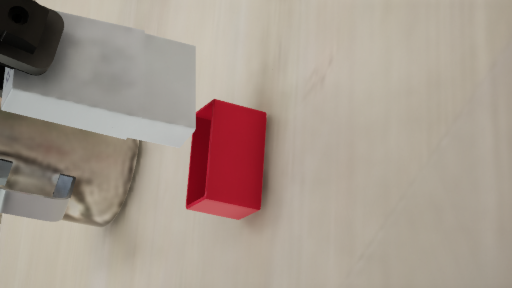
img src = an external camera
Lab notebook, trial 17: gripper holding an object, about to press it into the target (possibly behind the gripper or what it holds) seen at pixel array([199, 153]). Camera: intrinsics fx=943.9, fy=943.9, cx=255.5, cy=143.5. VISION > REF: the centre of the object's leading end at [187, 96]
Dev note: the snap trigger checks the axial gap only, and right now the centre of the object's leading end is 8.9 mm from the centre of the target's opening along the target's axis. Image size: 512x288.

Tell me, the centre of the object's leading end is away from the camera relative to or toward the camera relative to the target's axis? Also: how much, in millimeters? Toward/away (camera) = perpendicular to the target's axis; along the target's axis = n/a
away, 2.0 mm
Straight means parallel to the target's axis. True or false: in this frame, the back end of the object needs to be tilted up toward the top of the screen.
True
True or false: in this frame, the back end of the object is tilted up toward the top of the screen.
False
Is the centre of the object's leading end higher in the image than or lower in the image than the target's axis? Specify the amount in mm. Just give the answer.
higher, 18.6 mm
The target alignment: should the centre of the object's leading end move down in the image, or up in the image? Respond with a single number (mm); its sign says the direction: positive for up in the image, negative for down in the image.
-18.6
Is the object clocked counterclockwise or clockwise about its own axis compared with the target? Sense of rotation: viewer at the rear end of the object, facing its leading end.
counterclockwise
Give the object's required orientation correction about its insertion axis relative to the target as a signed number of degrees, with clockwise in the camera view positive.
9.7°
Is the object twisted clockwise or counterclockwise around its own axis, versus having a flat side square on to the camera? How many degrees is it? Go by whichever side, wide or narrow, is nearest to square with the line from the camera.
counterclockwise, 33.5°
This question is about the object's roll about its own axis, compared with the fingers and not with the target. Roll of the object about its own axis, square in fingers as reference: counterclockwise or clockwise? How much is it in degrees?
counterclockwise, 5.7°
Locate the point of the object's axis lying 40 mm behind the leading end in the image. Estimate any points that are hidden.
[76, 71]
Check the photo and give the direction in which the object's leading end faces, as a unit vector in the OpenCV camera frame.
[0.89, 0.19, 0.41]
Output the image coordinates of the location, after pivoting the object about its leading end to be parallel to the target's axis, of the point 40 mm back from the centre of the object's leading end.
[77, 68]
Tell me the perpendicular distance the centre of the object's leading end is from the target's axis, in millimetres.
18.7 mm
